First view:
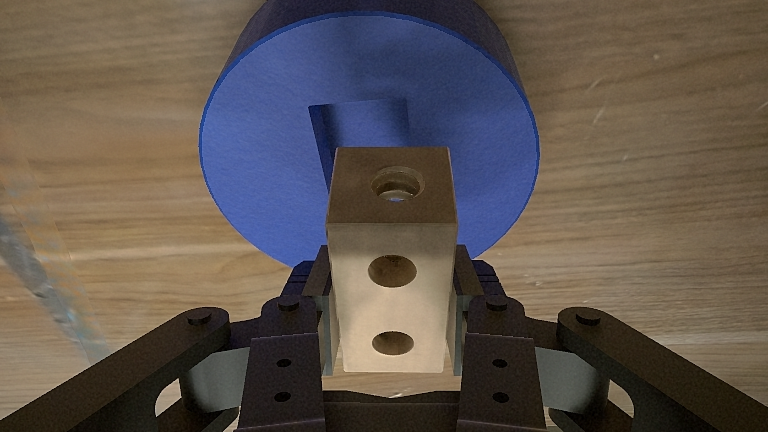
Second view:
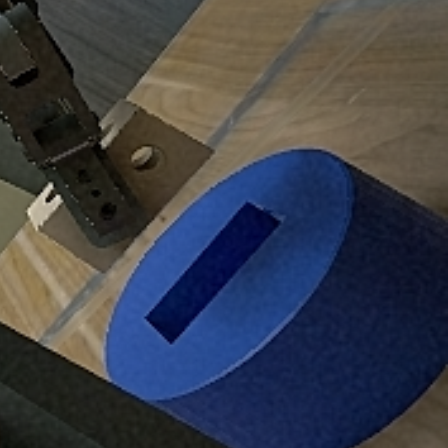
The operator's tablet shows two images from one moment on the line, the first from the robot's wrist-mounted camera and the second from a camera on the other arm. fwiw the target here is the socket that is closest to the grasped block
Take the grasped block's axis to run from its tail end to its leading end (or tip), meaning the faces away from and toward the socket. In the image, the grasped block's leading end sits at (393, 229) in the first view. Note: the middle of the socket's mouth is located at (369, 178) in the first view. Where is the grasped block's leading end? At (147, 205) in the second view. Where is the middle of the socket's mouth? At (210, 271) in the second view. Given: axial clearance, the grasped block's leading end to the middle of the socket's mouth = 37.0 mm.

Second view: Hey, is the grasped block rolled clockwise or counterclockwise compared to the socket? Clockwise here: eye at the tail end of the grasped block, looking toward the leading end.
Clockwise

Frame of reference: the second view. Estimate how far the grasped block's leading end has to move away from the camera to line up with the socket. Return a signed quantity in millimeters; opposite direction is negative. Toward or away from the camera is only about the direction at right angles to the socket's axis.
10

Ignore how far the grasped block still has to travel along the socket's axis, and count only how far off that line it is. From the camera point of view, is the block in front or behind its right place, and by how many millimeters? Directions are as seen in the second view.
In front, 10 mm
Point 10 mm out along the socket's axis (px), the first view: (368, 196)
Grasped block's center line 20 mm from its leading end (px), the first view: (392, 280)
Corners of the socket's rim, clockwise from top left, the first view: (307, 105), (406, 97), (419, 236), (339, 242)
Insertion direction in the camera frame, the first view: [0.02, -0.68, 0.73]
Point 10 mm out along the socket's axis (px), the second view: (186, 256)
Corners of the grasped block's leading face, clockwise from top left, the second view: (190, 137), (216, 151), (104, 275), (89, 251)
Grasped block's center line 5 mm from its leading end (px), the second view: (136, 198)
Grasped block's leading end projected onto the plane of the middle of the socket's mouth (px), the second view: (236, 259)
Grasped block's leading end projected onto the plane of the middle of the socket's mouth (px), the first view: (393, 155)
